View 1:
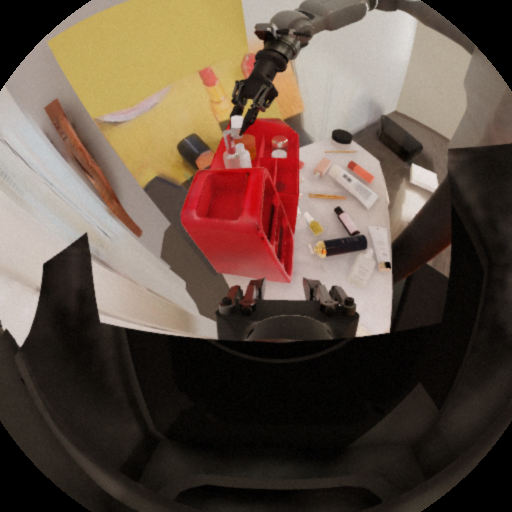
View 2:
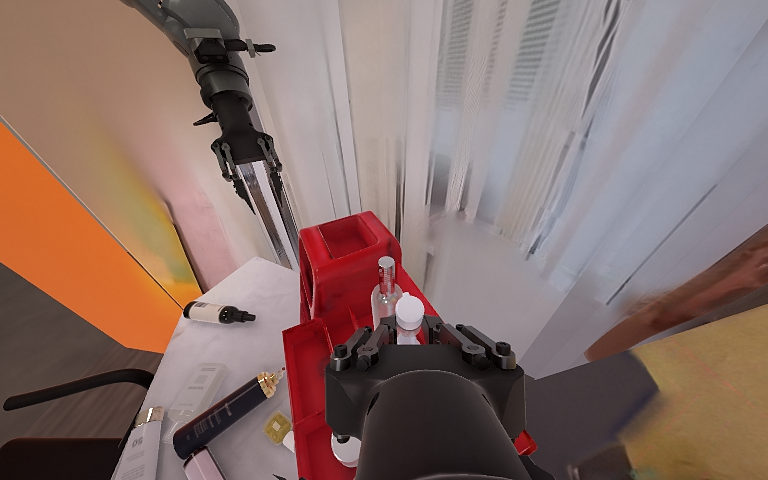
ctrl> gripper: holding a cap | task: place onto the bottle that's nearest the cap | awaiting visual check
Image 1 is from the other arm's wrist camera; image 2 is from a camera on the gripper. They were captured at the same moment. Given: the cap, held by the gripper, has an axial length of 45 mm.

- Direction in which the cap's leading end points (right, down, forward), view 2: [0.06, 0.59, 0.80]
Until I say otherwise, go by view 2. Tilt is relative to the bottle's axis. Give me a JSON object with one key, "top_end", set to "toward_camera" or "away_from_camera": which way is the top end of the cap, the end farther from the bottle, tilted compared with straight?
{"top_end": "toward_camera"}
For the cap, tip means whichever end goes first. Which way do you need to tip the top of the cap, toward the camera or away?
away
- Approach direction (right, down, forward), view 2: [0.03, 0.79, 0.62]
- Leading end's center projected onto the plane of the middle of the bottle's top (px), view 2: (407, 337)
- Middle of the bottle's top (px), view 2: (407, 339)
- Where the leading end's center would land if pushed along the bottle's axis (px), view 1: (238, 146)
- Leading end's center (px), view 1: (236, 136)
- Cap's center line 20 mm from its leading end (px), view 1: (236, 128)
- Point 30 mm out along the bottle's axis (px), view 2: (407, 323)
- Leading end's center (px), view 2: (408, 324)
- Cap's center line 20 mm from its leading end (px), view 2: (408, 317)
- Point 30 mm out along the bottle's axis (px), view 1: (237, 134)
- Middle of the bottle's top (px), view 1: (239, 145)
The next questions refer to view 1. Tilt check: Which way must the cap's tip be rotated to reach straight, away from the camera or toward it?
The tip must be rotated 11° away from the camera.
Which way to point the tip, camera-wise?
Away from the camera.
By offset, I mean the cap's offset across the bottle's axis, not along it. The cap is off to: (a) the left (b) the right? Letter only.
a
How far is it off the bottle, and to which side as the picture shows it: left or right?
2.0 mm to the left
